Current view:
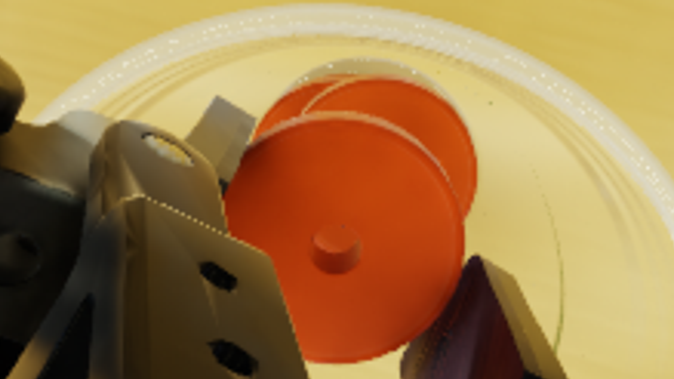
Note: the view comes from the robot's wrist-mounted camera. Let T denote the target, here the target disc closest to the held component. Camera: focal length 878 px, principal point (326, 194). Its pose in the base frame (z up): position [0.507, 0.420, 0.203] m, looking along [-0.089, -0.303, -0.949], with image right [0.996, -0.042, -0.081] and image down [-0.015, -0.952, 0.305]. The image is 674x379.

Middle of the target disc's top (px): (378, 178)
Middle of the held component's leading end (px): (335, 229)
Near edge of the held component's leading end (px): (351, 109)
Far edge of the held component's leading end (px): (320, 341)
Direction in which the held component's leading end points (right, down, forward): [0.00, -0.28, 0.96]
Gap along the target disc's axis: 3.47 cm
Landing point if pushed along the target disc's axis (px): (347, 167)
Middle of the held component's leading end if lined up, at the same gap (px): (373, 243)
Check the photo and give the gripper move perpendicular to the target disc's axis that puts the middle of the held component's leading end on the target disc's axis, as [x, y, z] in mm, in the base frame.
[5.9, -2.3, 0.0]
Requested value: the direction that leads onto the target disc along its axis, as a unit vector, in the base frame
[0.00, 0.00, -1.00]
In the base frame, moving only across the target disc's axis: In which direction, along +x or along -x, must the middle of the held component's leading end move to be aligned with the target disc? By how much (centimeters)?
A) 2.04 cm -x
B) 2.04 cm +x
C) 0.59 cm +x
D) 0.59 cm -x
C
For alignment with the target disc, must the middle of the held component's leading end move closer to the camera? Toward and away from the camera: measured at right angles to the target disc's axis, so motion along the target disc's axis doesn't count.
No
